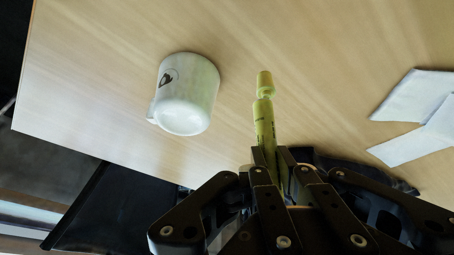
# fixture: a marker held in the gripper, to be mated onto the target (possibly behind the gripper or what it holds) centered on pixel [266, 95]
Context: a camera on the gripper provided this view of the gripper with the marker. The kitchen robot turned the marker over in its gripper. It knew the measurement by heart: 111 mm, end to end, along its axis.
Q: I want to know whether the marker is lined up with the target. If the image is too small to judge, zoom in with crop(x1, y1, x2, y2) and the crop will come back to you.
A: crop(240, 50, 340, 150)
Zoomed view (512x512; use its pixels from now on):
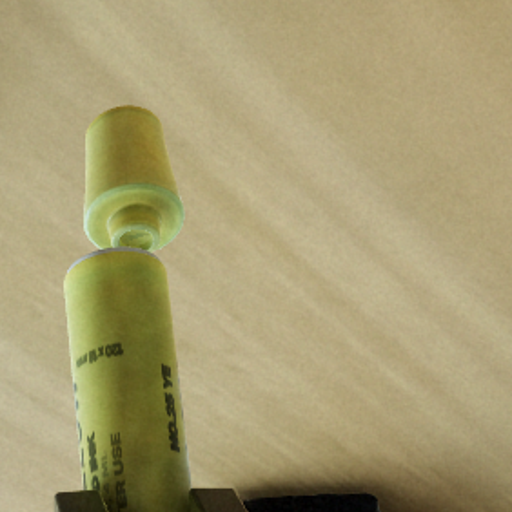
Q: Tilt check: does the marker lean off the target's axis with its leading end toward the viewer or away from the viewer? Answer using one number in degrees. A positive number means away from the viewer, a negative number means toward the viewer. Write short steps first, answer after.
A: If it were straight, the marker would be seen about 47° from end-on
It's seen about 58° from end-on
Its back end leans 58 - 47 = 11° away from the viewer, so its leading end points toward the viewer
Answer: -11
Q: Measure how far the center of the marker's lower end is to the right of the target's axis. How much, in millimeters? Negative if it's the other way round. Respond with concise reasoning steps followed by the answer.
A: Leading end at (114, 272), target at (135, 234)
Gap along the axis ≈ 9.1 mm
Pushed straight on, it lands at (110, 236)
Its miss has a component of 24.8 px to the left
Scale that way ≈ 5.53 px/mm
Offset = 24.8 / 5.53 = 4.5 mm
Answer: -4.5
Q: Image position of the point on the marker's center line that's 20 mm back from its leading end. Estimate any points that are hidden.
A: (124, 371)
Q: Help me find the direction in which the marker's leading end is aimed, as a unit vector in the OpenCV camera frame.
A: [-0.01, -0.90, 0.44]
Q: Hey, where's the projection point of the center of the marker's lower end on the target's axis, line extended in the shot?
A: (139, 270)
